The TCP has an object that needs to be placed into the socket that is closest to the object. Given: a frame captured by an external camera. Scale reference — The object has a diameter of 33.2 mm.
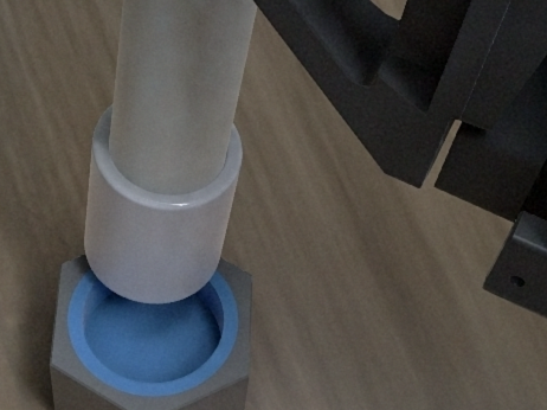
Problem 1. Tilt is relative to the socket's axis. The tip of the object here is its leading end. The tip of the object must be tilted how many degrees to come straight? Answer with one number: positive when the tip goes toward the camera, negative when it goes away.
-3°

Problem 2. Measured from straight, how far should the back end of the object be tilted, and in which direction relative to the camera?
3°, toward the camera

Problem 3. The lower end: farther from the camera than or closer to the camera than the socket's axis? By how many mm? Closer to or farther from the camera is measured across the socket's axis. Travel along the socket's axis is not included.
Farther, 17.6 mm

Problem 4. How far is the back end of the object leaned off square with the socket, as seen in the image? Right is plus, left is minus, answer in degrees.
4°

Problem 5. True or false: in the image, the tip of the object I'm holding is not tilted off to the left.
False

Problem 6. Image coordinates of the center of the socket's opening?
(153, 318)

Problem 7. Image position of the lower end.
(152, 247)

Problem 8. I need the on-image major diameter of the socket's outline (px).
142 px

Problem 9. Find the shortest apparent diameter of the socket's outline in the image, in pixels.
126 px

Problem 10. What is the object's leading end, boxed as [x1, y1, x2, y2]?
[84, 191, 219, 306]

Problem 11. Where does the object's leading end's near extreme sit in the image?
(151, 306)

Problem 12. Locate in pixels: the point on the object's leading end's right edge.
(219, 251)

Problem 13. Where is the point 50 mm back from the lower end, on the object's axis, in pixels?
(171, 123)

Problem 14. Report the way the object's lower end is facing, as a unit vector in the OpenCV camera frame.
[-0.11, 0.51, 0.85]

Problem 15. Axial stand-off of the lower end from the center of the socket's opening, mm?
3.5 mm

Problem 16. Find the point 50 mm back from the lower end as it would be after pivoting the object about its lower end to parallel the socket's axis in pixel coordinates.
(154, 131)

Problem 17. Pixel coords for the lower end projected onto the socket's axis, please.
(153, 311)

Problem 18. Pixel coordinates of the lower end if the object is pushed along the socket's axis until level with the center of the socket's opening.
(152, 254)
